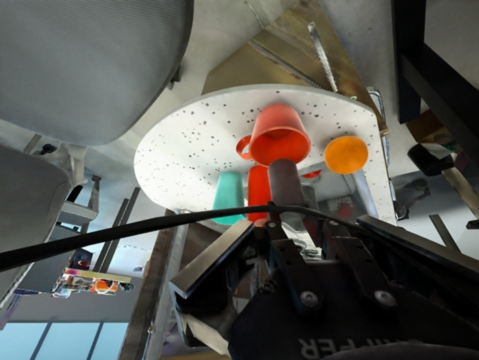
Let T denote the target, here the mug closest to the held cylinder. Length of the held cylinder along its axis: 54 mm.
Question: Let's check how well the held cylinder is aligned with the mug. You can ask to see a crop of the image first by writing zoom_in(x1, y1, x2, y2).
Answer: zoom_in(190, 70, 350, 230)
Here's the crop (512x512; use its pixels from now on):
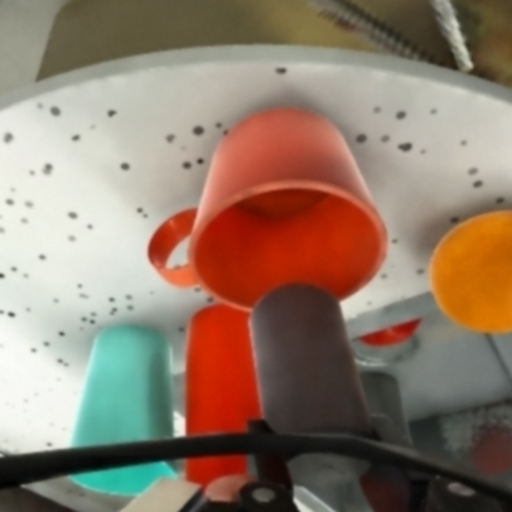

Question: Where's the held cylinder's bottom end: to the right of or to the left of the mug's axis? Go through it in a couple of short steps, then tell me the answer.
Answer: Leading end at [292, 308], mug at [284, 257]
Gap along the axis ≈ 9.6 mm
Pushed straight in, it lands at [290, 283]
Its miss has a component of 4.1 px right
Scale that way ≈ 3.34 px/mm
Offset = 4.1 / 3.34 = 1.2 mm
Final answer: Right

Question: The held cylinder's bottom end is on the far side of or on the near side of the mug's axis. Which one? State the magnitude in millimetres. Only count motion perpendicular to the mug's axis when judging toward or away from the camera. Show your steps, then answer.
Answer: Leading end at [292, 308], mug at [284, 257]
Gap along the axis ≈ 9.6 mm
Pushed straight in, it lands at [290, 283]
Its miss has a component of 26.8 px to the far side
Scale that way ≈ 2.16 px/mm
Offset = 26.8 / 2.16 = 12.4 mm
Final answer: Far side, 12.4 mm

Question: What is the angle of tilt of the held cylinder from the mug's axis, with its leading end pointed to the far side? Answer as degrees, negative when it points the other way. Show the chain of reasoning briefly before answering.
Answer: If it were straight, the held cylinder would be seen about 52° from end-on
It's seen about 50° from end-on
Its rear end leans 52 - 50 = 2° to the near side, so its leading end points to the far side
Final answer: +2

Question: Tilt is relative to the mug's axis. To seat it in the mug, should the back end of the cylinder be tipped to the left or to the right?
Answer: left

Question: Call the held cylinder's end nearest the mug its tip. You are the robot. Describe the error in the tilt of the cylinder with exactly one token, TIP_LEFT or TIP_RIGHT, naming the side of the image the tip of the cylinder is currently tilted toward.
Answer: TIP_LEFT
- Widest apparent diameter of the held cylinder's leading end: 83 px
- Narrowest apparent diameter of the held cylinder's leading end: 52 px
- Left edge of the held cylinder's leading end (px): [252, 314]
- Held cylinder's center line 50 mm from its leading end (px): [321, 454]
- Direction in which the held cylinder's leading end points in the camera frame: [-0.02, -0.79, 0.61]
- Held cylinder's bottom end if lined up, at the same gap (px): [286, 282]
